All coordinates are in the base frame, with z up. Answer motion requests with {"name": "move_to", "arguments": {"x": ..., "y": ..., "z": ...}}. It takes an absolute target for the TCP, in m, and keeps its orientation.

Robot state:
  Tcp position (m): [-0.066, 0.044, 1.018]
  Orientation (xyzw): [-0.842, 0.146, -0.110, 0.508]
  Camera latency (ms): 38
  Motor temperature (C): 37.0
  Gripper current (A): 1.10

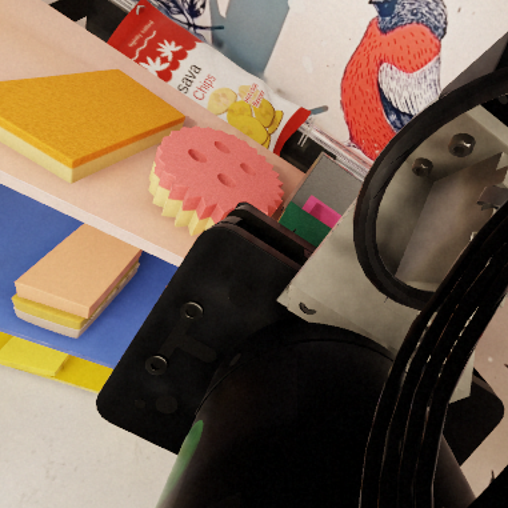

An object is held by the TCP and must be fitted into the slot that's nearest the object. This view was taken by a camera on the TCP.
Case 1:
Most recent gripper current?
1.10 A
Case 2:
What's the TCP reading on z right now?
1.018 m
